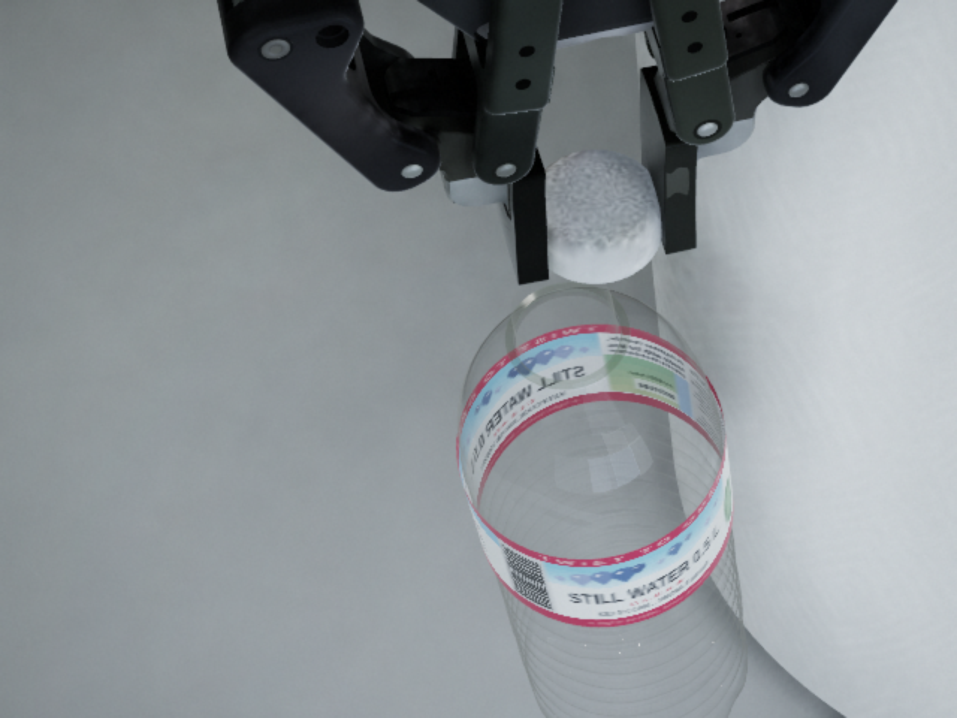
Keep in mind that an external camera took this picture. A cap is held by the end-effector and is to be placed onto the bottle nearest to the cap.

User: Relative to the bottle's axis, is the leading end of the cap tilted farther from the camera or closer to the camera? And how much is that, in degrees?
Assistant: 0 degrees
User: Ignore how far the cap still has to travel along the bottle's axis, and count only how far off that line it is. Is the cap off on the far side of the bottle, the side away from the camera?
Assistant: Yes
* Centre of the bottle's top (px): (561, 308)
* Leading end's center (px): (595, 230)
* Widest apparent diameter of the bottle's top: 103 px
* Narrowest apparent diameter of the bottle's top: 85 px
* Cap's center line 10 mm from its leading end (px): (595, 202)
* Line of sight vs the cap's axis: 36 degrees
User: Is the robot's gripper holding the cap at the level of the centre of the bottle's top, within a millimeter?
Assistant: No
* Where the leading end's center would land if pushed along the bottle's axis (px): (602, 269)
